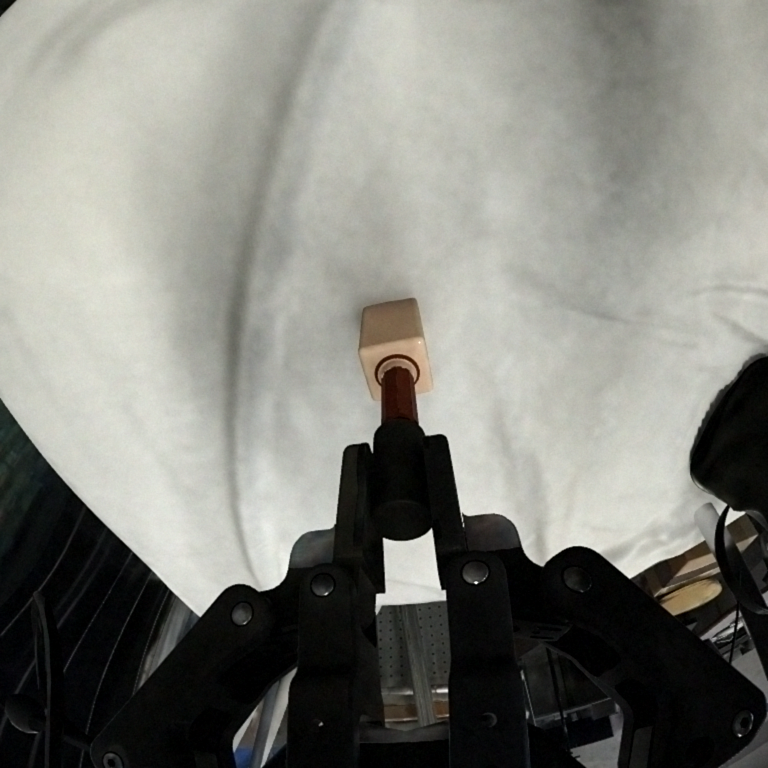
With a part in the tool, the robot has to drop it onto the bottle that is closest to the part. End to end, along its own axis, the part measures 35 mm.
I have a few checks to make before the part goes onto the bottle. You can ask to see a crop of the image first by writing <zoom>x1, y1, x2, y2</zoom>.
<zoom>330, 350, 540, 560</zoom>
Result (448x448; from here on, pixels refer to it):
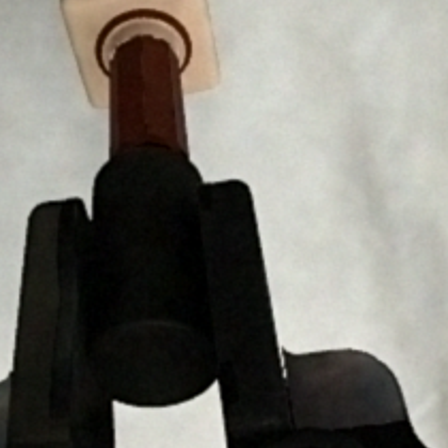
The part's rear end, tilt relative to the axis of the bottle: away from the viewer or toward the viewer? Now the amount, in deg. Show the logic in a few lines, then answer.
Leading end at [148, 190]
30 mm back along its center line: [152, 340]
If it were straight, that would be at [155, 353]
The difference has a component of 12.7 px toward the viewer
At about 4.65 px/mm, that's 12.7 / 4.65 = 2.7 mm
Its rear end leans asin(2.7 / 30) = 5° that way, so its leading end points away from the viewer
=> 5 deg toward
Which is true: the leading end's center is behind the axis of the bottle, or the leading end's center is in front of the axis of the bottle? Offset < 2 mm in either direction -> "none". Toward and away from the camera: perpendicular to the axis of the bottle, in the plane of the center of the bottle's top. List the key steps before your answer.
Leading end at [148, 190], bottle at [149, 165]
Gap along the axis ≈ 6.4 mm
Pushed straight on, it lands at [147, 162]
Its miss has a component of 2.6 px toward the viewer
Scale that way ≈ 4.77 px/mm
Offset = 2.6 / 4.77 = 0.5 mm
=> none
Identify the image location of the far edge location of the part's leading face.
[150, 232]
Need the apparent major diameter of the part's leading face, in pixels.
112
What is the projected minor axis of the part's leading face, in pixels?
87
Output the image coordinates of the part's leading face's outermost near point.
[146, 144]
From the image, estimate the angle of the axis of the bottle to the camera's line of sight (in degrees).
42
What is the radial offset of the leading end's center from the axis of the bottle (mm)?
0.7
